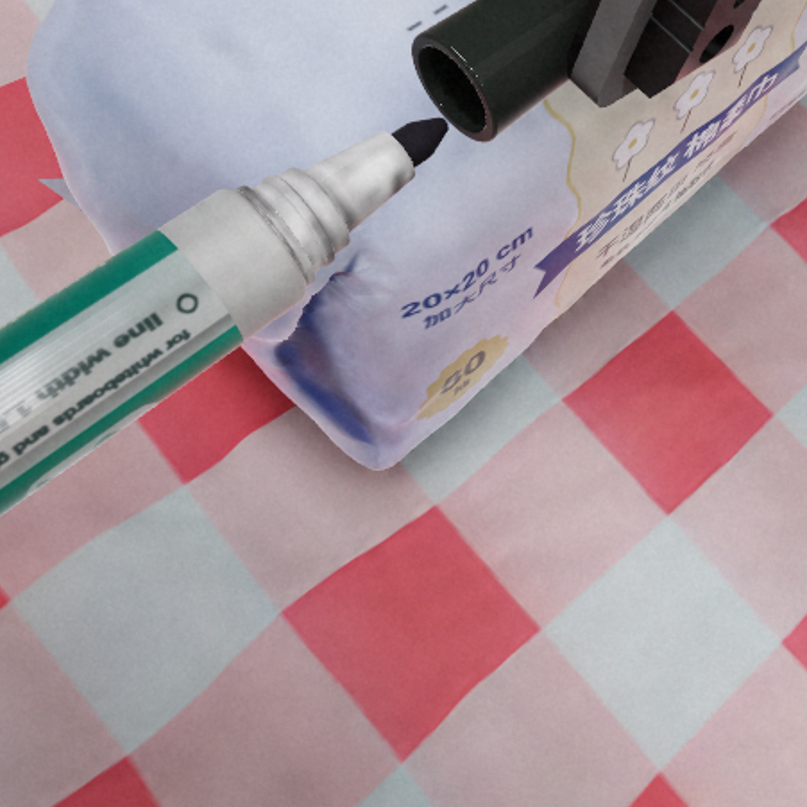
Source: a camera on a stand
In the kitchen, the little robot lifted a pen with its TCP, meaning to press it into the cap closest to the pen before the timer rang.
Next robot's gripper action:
Move the pen 0.28 cm toward the top of the picture. Then guide it straight in.
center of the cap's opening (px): [452, 90]
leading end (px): [444, 122]
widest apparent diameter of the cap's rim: 100 px
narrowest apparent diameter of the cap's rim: 38 px
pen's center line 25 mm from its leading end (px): [278, 234]
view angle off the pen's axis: 69°
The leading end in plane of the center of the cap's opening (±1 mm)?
no
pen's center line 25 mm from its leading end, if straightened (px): [281, 237]
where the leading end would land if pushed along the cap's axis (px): [468, 106]
